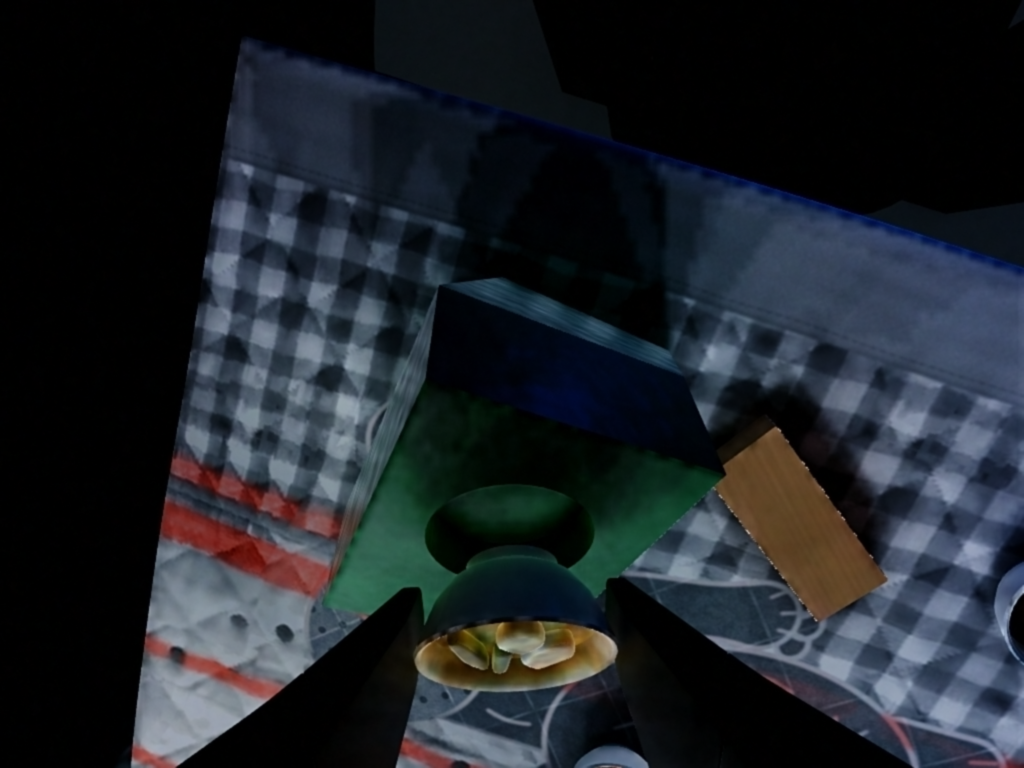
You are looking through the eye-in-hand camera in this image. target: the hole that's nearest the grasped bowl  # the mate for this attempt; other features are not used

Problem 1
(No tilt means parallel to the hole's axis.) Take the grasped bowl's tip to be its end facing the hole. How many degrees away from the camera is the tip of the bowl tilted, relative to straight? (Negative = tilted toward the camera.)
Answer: -5°
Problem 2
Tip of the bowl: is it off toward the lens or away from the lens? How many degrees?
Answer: Toward the lens, 5°
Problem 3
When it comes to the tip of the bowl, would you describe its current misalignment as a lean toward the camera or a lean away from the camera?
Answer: Toward
